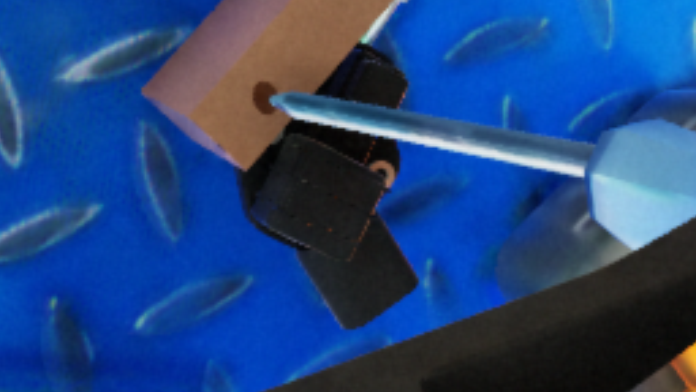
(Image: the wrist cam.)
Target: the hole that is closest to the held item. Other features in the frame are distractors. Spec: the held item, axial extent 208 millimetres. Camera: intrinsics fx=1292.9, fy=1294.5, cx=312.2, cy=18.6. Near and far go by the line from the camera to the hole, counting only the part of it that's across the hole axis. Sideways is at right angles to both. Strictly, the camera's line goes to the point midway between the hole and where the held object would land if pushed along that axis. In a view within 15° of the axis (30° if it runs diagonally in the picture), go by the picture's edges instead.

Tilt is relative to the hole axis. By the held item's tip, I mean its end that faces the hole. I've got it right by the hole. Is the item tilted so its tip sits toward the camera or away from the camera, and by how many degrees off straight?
Tip toward the camera, 11°
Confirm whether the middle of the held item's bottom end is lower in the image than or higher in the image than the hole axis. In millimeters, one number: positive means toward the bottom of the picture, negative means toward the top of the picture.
0
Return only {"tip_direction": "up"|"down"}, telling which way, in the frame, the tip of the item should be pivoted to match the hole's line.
{"tip_direction": "up"}
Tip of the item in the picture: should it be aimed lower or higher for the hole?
higher
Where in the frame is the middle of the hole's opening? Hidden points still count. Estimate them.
(265, 98)
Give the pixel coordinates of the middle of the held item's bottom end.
(273, 100)
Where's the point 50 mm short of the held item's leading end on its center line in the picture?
(427, 137)
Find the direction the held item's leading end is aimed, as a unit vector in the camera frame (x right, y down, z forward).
[-0.55, -0.07, 0.83]
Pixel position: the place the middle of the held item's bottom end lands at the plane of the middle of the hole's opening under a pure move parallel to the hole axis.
(265, 97)
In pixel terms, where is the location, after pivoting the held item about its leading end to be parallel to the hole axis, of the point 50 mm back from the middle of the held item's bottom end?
(374, 140)
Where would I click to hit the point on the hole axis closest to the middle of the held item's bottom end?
(273, 101)
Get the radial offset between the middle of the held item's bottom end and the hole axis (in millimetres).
0 mm
